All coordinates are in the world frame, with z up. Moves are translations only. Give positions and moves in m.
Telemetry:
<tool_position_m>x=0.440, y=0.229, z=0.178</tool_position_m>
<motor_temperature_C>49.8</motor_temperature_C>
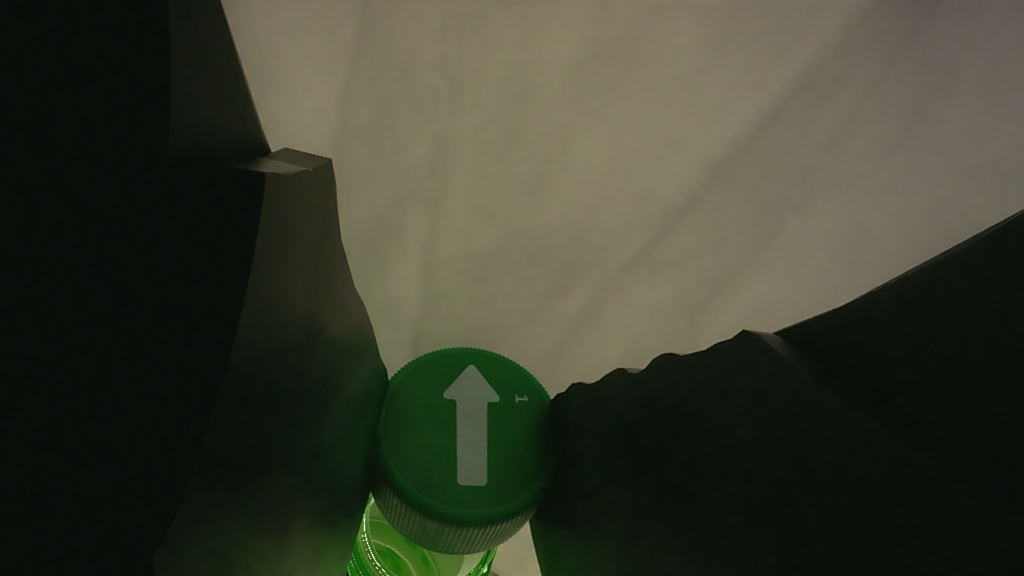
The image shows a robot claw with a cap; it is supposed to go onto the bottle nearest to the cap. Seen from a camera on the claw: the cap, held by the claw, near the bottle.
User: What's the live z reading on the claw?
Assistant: 0.178 m
